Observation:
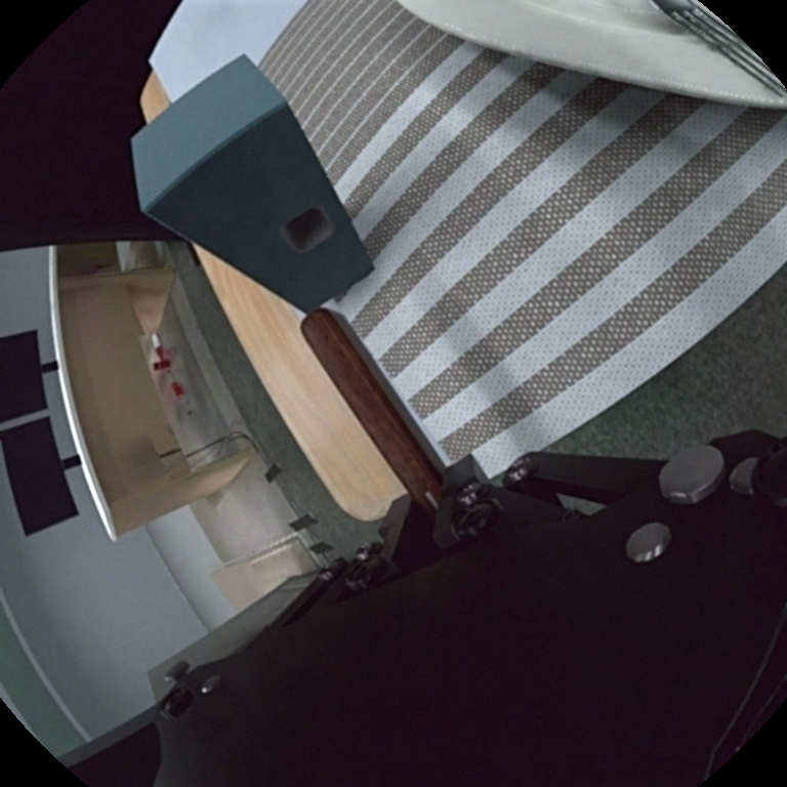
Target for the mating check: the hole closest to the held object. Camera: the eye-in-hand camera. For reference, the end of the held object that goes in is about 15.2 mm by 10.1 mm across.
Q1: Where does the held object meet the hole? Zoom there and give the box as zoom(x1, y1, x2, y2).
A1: zoom(80, 180, 510, 610)
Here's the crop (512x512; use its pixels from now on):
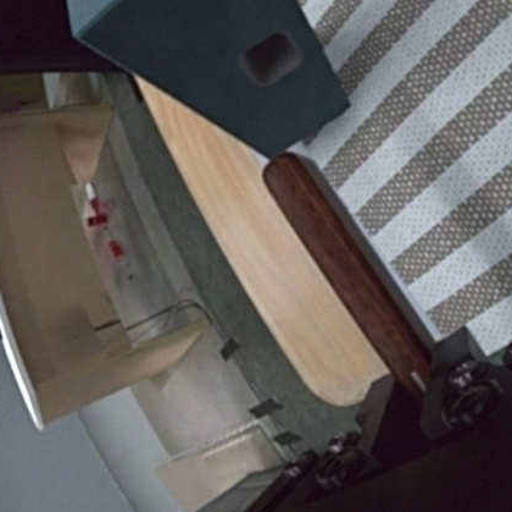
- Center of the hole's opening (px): (271, 59)
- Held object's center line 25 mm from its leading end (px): (341, 250)
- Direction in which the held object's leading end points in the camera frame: [-0.56, -0.82, 0.08]
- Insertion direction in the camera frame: [-0.50, -0.86, 0.09]
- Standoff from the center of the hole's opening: 2.68 cm
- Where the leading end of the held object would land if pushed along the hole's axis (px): (238, 78)
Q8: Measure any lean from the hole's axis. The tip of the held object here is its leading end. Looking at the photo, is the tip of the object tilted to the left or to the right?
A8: To the left.
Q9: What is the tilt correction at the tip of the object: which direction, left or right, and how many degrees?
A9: Right, 4.1°
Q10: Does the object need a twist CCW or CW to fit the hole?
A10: It needs an 8.7° twist CW.
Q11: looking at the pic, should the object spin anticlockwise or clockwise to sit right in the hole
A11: clockwise
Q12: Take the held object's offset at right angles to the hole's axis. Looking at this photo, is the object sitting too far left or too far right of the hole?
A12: It's sitting too far left.
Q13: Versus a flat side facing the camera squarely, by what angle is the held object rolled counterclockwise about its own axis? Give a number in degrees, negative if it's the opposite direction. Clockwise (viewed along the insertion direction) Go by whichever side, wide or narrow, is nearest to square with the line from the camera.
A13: 17.6
